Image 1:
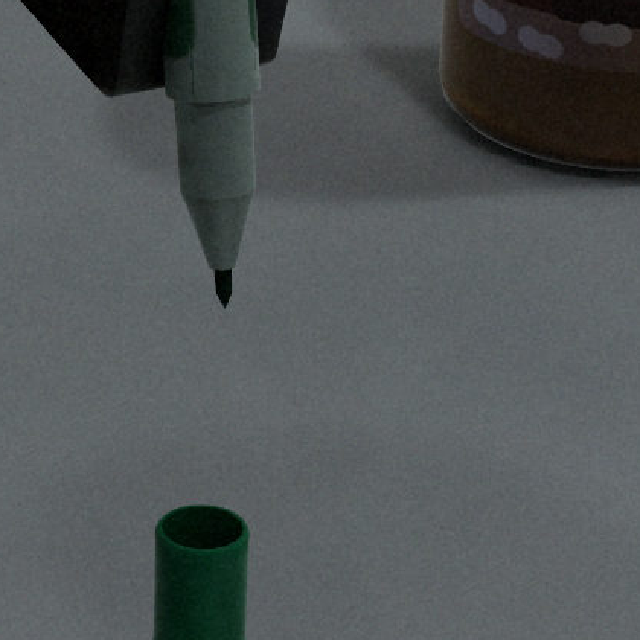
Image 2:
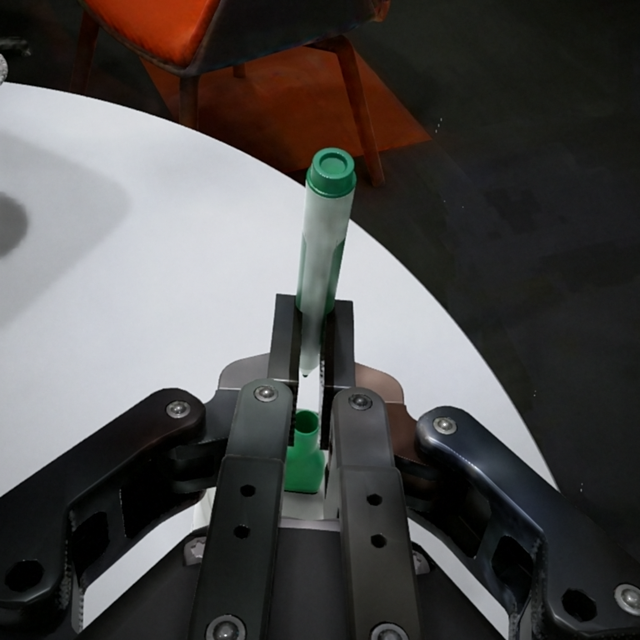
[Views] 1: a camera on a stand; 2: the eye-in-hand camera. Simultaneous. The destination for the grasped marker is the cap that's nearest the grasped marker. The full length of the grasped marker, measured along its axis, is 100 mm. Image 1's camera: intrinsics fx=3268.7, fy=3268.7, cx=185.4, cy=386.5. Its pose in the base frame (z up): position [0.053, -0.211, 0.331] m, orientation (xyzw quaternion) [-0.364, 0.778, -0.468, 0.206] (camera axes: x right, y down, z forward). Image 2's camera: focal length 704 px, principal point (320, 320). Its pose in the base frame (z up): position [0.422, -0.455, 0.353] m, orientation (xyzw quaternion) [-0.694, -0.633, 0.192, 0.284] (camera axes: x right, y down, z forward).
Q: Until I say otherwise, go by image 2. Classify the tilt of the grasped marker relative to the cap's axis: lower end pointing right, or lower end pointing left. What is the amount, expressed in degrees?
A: 0 degrees

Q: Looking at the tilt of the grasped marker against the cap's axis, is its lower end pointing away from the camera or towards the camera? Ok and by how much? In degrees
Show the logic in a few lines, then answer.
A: If it were straight, the grasped marker would be seen about 35° from end-on
It's seen about 26° from end-on
Its top leans 35 - 26 = 9° towards the camera, so its lower end points away from the camera
Answer: Away, 9 degrees
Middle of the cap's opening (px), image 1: (202, 527)
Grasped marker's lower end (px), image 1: (225, 309)
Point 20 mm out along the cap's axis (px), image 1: (206, 373)
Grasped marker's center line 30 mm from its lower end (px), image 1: (210, 45)
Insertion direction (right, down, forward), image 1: [-0.02, 0.88, 0.48]
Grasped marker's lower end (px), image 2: (304, 377)
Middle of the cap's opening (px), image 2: (305, 422)
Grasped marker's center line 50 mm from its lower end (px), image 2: (315, 295)
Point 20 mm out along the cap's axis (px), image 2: (310, 390)
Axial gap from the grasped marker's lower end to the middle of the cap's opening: 27.3 mm
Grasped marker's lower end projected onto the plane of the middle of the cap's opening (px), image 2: (298, 422)
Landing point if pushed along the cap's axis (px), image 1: (218, 521)

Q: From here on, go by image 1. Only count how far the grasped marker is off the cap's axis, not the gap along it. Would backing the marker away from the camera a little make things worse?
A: Yes

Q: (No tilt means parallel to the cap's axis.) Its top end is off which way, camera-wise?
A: Away from the camera.

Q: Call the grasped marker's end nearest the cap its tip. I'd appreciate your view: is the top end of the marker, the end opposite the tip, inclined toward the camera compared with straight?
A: No
